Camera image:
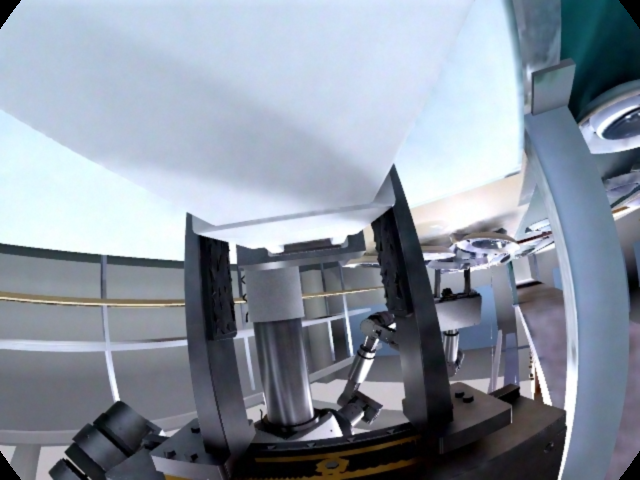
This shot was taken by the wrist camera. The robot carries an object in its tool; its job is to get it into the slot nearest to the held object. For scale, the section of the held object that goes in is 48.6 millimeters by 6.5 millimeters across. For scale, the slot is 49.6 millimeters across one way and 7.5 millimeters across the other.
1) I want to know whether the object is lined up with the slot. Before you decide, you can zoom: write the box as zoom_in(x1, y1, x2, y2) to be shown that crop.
zoom_in(140, 0, 520, 380)
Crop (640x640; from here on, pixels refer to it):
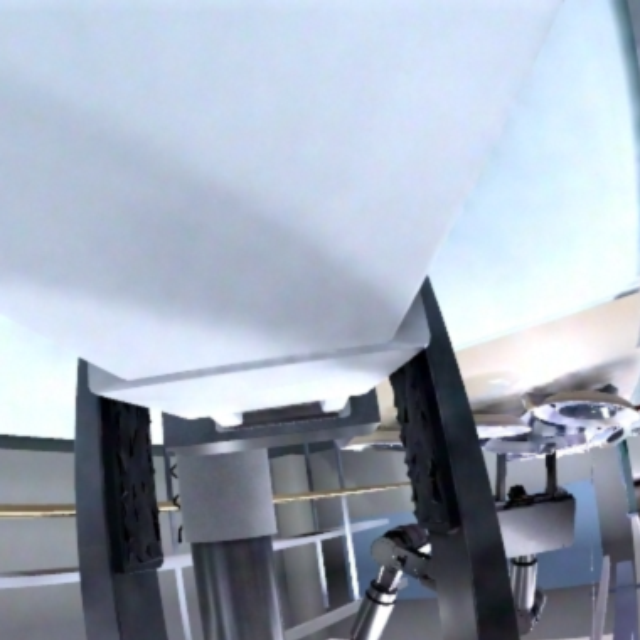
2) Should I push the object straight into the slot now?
No. Tilt the object's back end 4° toward the top of the picture, pivoting on its leading end. Then push it straight in.
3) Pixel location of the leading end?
(281, 410)
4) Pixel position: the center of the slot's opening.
(282, 414)
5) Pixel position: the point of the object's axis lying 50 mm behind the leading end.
(270, 384)
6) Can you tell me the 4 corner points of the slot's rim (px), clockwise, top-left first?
(221, 412), (341, 398), (344, 415), (223, 430)
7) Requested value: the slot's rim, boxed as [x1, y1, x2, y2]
[221, 398, 344, 430]
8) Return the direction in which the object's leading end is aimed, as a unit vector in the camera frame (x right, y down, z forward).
[0.01, 0.16, 0.99]
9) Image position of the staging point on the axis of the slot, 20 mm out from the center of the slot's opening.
(278, 403)
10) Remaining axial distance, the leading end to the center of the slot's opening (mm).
Hard to tell from nearly end-on: roughly 0 to 16 mm. A look from the side would help.
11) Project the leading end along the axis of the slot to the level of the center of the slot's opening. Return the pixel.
(283, 414)
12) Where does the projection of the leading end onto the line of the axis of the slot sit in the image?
(280, 410)
